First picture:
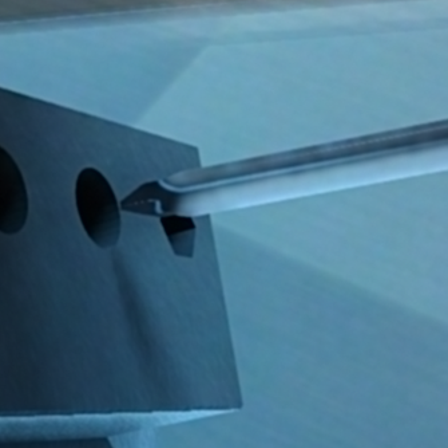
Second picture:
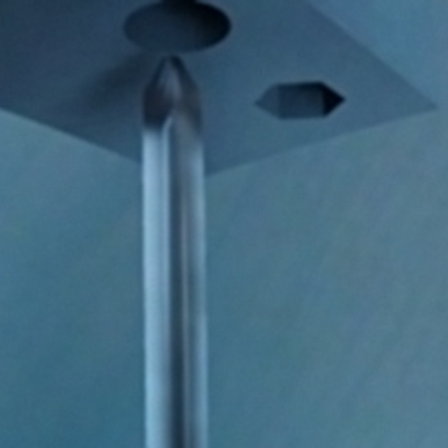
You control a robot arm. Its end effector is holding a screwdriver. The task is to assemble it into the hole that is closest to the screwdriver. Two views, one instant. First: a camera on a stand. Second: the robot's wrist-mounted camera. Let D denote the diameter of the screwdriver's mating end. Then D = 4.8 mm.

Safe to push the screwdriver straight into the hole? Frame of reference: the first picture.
Not yet. Swing the screwdriver's back end 4.8° toward the top of the picture and 2.4° toward the viewer, pivoting on its leading end. Then guide it straight in.
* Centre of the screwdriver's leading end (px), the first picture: (121, 206)
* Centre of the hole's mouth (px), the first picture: (98, 208)
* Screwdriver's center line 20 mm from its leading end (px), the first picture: (295, 172)
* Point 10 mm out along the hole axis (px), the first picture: (178, 185)
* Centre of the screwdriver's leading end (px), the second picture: (171, 56)
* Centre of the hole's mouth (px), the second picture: (177, 27)
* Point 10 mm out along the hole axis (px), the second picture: (180, 124)
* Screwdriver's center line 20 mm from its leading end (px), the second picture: (175, 272)
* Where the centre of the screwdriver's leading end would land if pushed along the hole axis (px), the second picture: (170, 28)
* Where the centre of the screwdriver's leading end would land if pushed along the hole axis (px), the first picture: (98, 213)
